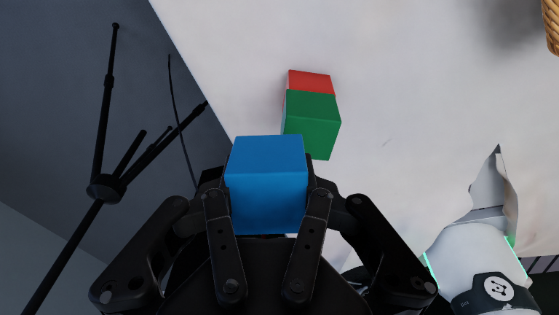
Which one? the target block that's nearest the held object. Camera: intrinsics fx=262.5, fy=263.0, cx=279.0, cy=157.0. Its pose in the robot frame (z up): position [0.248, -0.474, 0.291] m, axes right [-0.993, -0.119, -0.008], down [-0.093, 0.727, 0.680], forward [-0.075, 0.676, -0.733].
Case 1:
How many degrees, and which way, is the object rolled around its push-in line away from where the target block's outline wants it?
9° counterclockwise.
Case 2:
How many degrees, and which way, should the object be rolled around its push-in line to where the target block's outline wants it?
9° clockwise.
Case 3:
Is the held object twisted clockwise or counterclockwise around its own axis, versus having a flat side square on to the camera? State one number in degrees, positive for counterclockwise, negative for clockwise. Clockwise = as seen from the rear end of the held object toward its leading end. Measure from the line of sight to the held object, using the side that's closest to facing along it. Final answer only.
6
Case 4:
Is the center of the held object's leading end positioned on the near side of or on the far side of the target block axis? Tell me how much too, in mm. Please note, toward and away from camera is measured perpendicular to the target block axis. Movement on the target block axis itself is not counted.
16 mm to the near side
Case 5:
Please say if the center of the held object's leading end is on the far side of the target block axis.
No
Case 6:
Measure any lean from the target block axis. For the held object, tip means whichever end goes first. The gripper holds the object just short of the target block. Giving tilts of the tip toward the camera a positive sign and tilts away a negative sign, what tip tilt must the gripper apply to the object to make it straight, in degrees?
+11°
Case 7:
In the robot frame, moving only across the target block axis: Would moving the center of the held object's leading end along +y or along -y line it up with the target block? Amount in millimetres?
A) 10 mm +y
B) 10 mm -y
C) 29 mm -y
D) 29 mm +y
A
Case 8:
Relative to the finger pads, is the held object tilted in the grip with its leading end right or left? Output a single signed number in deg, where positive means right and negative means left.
1
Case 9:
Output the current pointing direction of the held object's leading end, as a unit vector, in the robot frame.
[-0.01, 0.19, -0.98]
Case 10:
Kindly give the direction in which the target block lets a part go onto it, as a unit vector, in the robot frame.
[0.00, 0.00, -1.00]
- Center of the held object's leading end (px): x=270, y=163
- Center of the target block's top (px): x=309, y=140
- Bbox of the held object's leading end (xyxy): [235, 133, 302, 189]
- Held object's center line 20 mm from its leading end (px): x=269, y=178
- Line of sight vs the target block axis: 40 degrees
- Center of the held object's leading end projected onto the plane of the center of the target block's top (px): x=272, y=128
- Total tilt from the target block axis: 11 degrees
